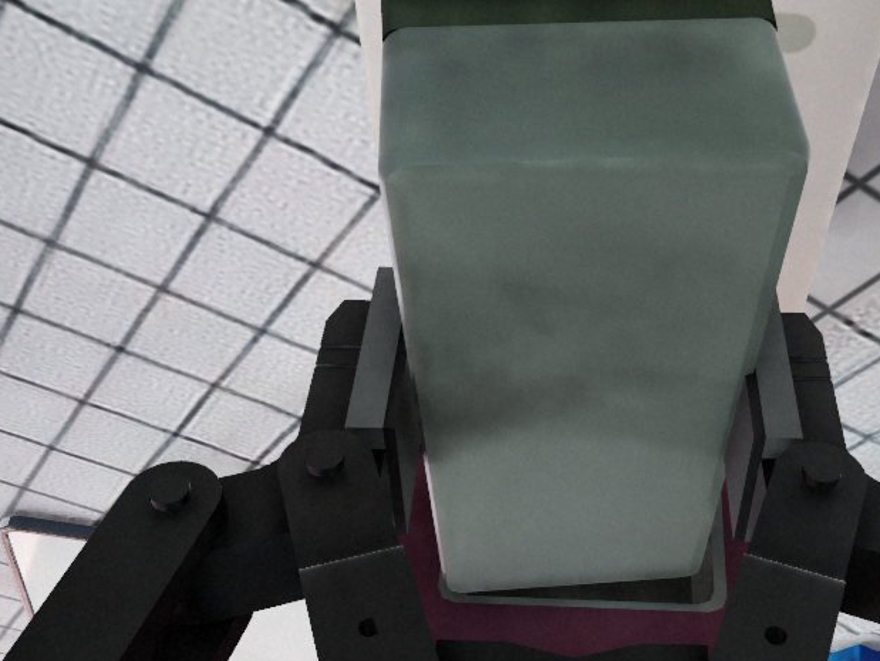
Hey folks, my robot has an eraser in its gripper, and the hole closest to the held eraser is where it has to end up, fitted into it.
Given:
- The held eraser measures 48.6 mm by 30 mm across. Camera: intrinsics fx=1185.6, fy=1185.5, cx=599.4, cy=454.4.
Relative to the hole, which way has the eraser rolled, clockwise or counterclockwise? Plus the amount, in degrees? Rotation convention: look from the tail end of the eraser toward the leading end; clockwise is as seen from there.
7 degrees counterclockwise

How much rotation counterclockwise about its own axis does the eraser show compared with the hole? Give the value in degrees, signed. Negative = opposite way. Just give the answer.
7

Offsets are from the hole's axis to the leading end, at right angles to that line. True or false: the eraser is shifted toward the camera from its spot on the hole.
False

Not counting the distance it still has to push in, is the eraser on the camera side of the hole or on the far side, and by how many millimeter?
On the far side, 1 mm.

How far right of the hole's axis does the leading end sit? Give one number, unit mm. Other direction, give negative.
-3

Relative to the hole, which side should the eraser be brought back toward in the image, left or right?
Right

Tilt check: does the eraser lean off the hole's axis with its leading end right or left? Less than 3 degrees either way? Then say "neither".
neither

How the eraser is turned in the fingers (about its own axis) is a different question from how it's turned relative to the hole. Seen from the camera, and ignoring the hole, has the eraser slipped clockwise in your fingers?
No

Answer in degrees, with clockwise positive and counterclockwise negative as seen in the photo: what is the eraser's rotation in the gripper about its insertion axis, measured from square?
-6°

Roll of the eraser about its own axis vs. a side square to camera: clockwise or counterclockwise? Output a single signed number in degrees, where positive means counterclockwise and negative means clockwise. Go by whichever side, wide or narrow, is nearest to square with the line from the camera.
7
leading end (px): (568, 518)
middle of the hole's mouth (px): (585, 526)
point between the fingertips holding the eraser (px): (574, 334)
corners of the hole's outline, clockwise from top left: (464, 452), (710, 462), (714, 604), (450, 594)
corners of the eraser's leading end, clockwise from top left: (444, 460), (677, 446), (697, 579), (449, 596)
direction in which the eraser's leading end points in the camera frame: [-0.04, 0.52, 0.86]
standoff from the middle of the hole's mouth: 0 mm
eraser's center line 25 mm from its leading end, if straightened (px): (571, 452)
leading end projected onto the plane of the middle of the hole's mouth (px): (568, 519)
